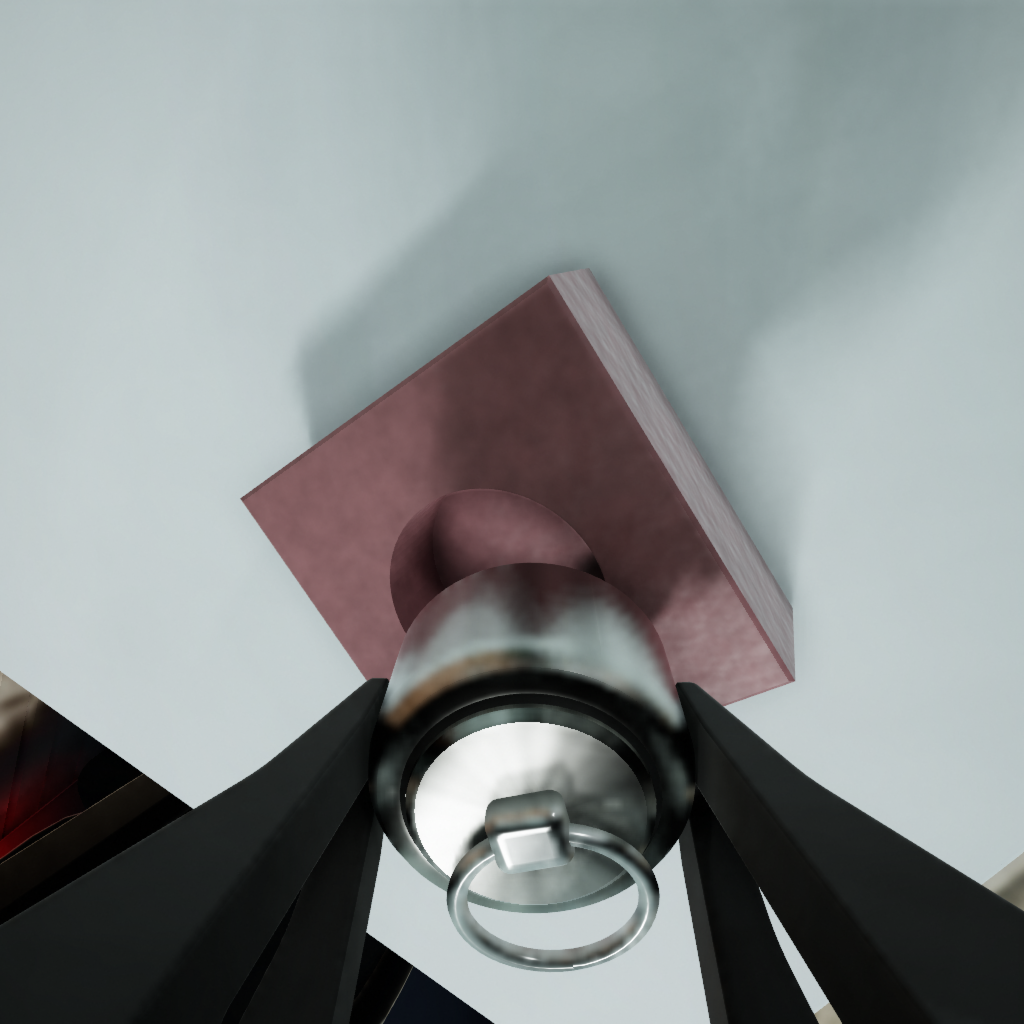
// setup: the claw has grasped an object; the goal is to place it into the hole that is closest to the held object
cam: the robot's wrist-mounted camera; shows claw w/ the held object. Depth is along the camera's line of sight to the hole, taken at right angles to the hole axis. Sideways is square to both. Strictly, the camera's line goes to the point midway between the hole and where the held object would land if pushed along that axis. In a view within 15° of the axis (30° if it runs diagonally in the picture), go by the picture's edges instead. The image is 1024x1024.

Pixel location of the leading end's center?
[531, 683]
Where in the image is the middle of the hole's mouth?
[494, 599]
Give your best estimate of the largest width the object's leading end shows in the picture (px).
271 px
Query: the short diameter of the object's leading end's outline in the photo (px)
230 px
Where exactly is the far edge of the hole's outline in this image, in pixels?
[446, 677]
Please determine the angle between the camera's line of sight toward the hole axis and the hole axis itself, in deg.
34 degrees
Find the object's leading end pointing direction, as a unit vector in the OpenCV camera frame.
[0.03, -0.36, 0.93]
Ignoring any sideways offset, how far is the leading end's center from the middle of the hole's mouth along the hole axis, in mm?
20.8 mm
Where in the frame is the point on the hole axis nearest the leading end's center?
[452, 654]
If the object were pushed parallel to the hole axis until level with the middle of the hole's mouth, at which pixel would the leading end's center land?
[564, 623]
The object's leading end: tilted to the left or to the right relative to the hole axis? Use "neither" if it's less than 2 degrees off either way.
Left
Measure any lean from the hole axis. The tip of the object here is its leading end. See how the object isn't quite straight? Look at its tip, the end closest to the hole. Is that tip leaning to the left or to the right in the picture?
Left
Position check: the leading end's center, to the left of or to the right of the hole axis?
Right
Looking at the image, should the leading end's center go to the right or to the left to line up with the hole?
Left
